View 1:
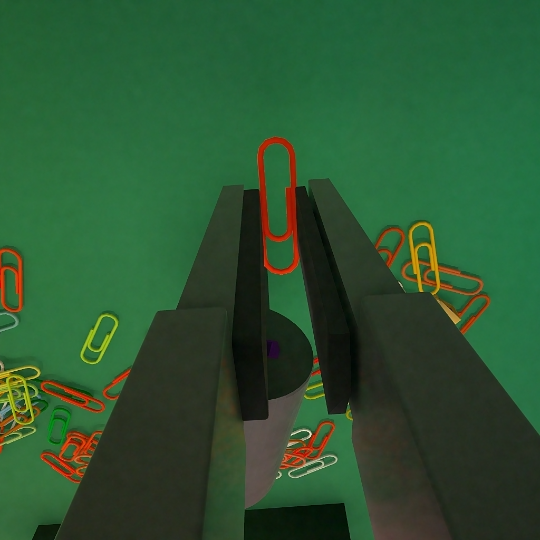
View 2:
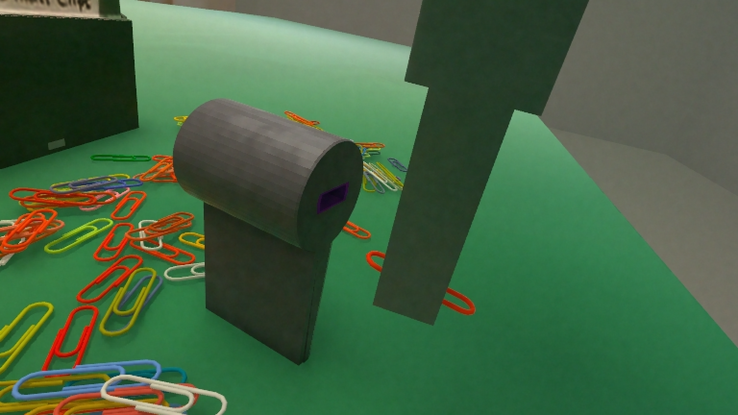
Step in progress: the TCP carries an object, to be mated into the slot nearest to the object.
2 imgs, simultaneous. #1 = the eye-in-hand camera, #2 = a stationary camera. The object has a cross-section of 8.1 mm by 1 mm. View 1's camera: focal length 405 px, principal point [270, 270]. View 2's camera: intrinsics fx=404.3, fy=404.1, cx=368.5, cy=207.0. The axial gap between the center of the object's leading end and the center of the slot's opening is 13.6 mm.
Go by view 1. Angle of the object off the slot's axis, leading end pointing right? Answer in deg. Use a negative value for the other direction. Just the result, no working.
+16
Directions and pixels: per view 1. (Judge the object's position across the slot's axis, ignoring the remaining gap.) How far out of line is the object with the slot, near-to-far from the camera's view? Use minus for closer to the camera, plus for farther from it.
+8.6 mm
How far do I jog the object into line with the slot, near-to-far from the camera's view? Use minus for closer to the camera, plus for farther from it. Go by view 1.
-8.6 mm
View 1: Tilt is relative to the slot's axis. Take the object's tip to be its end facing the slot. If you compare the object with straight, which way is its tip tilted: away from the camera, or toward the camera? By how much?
Toward the camera, 11 degrees
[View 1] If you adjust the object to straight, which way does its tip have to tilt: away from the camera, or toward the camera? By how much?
Away from the camera, 11 degrees
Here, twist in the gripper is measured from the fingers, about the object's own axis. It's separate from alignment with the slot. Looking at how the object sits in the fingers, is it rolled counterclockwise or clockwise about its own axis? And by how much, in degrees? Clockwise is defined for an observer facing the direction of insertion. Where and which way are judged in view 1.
7 deg clockwise
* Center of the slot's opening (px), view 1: [247, 345]
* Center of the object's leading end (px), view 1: [281, 274]
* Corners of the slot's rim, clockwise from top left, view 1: [221, 334], [274, 342], [273, 356], [219, 348]
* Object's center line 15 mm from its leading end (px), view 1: [276, 204]
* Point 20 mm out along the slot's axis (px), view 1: [264, 266]
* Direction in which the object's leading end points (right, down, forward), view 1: [0.07, 0.93, 0.35]
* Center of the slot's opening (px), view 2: [333, 197]
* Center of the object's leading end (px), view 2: [366, 254]
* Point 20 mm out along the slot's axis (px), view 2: [406, 227]
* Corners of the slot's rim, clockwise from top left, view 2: [321, 195], [346, 184], [344, 199], [318, 212]
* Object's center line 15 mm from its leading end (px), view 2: [424, 284]
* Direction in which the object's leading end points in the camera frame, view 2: [-0.89, -0.44, 0.06]
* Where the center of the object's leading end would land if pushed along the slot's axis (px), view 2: [317, 232]
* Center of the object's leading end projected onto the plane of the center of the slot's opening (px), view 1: [269, 323]
